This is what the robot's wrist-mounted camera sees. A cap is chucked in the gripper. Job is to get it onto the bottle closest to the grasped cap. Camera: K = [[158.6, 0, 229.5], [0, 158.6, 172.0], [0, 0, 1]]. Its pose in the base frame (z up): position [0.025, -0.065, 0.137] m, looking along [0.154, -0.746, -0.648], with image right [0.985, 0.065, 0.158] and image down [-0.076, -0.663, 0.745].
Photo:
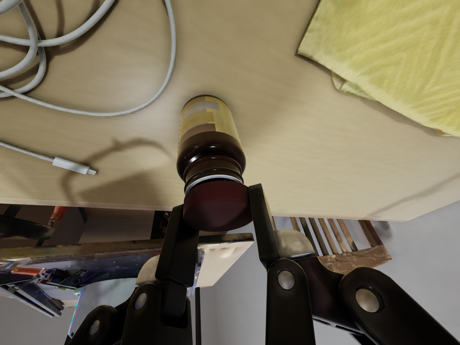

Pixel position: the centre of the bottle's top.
(215, 194)

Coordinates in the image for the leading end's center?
(219, 201)

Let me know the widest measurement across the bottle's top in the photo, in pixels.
61 px

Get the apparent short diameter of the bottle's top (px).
33 px

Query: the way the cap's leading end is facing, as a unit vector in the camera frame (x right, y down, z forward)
[-0.09, -0.76, 0.65]

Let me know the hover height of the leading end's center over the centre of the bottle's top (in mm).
3 mm

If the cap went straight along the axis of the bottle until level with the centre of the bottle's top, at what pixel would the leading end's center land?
(219, 197)

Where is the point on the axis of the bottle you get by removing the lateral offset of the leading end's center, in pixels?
(216, 199)

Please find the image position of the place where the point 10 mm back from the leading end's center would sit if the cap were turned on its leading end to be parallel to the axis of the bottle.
(222, 217)

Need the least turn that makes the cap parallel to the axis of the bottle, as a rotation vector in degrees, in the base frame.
[-1, 4, 0]

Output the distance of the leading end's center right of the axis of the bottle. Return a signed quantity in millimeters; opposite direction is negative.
2

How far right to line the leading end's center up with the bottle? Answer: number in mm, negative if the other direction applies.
-2

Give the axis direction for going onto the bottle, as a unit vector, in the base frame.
[0.00, 0.00, -1.00]

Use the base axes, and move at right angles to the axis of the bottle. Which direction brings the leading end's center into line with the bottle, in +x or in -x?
-x

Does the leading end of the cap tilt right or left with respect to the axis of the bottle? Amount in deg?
right, 3.9°

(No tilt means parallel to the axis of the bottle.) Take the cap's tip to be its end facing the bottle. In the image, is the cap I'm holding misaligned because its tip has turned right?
Yes

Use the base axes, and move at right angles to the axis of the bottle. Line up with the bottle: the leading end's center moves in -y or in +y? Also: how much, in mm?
+y, 3 mm
